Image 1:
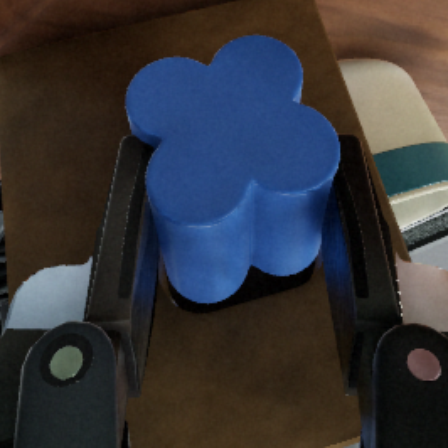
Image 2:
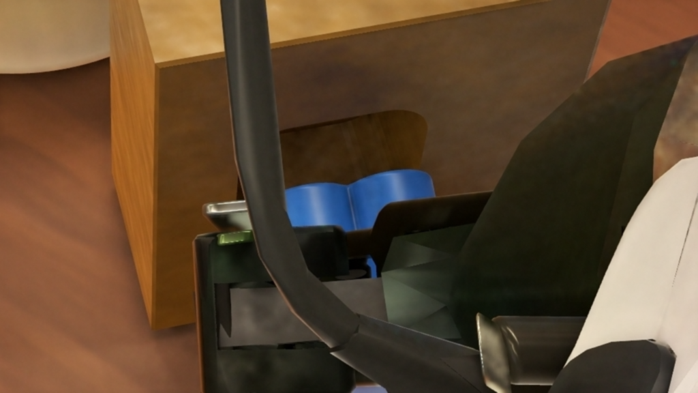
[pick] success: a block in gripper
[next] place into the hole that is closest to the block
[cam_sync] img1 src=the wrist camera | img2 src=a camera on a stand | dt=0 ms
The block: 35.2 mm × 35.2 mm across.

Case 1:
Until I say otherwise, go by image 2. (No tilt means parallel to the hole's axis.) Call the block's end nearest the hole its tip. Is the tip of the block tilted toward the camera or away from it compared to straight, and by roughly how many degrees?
Toward the camera, 11°
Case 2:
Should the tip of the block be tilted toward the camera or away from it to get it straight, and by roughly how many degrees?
Away from the camera, 11°
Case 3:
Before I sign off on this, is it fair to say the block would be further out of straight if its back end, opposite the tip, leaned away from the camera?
Yes
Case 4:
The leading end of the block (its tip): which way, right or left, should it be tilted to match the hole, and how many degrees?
Left, 6°
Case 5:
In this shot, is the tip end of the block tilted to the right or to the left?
It's tilted to the right.
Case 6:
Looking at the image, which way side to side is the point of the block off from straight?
Right
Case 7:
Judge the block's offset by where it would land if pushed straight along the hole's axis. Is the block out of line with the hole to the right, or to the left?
right
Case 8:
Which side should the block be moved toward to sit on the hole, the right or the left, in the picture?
left
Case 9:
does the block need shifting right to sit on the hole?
no
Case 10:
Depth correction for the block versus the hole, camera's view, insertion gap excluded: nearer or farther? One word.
farther
